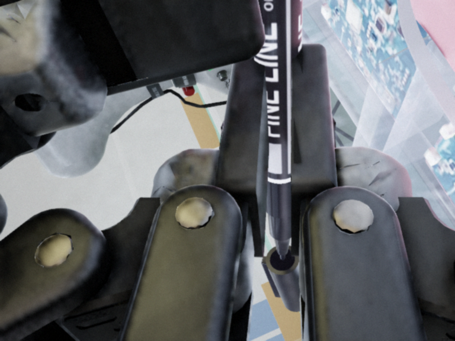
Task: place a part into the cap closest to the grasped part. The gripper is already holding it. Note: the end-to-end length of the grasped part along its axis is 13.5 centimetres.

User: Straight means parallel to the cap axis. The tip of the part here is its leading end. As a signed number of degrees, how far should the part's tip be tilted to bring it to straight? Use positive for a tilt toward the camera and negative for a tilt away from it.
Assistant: -2.8°

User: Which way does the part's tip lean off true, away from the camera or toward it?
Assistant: Toward

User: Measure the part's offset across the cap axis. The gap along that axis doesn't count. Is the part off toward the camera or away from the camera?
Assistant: toward the camera

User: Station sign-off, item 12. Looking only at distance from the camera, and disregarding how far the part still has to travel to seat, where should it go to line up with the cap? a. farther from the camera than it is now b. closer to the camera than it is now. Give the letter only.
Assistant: a
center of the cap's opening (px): (282, 259)
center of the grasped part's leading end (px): (282, 259)
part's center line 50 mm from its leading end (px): (279, 139)
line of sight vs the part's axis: 33.5°
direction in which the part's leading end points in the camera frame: [0.11, 0.71, 0.70]
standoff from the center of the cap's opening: 3 mm
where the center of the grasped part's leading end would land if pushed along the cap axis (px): (284, 263)
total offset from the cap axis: 2 mm
